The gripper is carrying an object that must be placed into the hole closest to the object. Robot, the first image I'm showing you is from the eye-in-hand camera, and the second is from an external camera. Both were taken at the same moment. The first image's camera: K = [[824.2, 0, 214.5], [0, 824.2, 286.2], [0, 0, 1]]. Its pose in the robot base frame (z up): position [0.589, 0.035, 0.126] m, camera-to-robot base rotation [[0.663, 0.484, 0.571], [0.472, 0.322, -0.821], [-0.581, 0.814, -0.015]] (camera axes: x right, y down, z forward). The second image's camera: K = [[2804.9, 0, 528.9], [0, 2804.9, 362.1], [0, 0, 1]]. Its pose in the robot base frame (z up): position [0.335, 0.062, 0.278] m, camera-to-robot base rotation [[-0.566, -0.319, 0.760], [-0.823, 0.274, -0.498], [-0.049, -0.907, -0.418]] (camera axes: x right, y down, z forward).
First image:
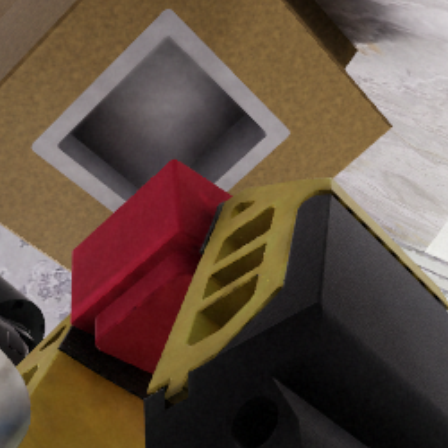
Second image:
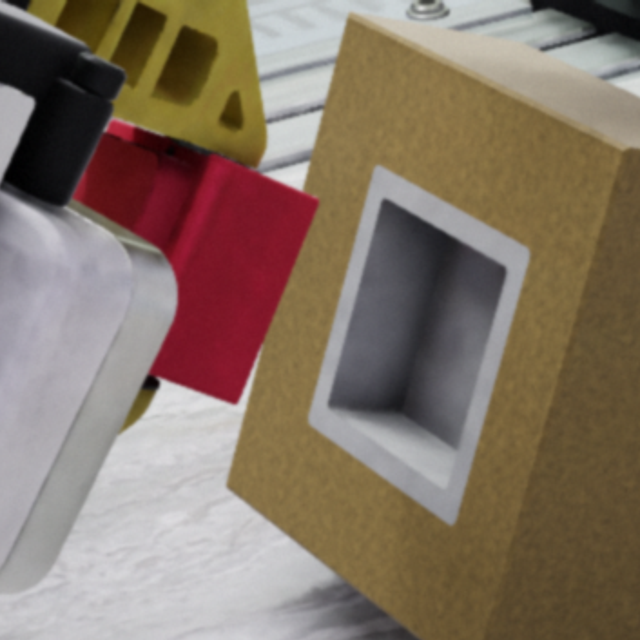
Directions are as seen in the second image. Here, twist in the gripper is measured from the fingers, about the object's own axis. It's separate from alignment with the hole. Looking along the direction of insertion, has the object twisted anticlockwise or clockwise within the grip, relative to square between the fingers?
anticlockwise
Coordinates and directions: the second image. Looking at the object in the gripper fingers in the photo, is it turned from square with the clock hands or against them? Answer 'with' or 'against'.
against
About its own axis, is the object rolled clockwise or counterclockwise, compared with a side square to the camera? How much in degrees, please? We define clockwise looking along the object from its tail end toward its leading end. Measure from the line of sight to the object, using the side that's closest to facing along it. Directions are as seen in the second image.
1° clockwise
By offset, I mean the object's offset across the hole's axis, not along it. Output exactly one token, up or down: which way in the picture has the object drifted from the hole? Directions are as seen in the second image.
up
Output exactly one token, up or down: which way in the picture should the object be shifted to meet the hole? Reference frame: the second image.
down
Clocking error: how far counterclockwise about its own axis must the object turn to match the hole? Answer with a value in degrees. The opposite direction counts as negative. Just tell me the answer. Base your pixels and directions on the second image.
-7
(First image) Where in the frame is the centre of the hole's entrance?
[165, 140]
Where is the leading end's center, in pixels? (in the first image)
[180, 242]
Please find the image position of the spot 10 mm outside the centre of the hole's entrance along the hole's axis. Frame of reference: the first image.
[173, 160]
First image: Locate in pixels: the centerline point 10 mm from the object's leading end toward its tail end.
[184, 278]
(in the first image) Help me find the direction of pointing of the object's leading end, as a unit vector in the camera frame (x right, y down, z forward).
[-0.10, -0.75, 0.66]
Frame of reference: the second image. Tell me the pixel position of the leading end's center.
[226, 280]
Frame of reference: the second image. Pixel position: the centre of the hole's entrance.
[413, 340]
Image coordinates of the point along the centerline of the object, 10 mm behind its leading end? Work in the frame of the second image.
[170, 258]
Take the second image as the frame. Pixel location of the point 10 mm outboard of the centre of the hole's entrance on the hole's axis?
[360, 335]
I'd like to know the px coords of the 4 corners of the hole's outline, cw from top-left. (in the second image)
[382, 196], [508, 268], [445, 491], [326, 407]
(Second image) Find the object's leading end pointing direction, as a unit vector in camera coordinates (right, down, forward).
[0.73, 0.30, 0.61]
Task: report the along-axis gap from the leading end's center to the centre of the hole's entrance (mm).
34.7
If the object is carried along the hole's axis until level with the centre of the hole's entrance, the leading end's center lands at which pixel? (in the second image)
[418, 300]
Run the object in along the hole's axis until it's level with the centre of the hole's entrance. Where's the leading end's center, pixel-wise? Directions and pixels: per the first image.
[151, 161]
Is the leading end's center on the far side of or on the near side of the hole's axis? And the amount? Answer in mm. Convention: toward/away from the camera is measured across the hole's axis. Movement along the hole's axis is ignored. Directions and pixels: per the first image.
3.9 mm to the far side
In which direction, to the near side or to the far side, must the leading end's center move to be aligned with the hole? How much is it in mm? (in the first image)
3.9 mm to the near side
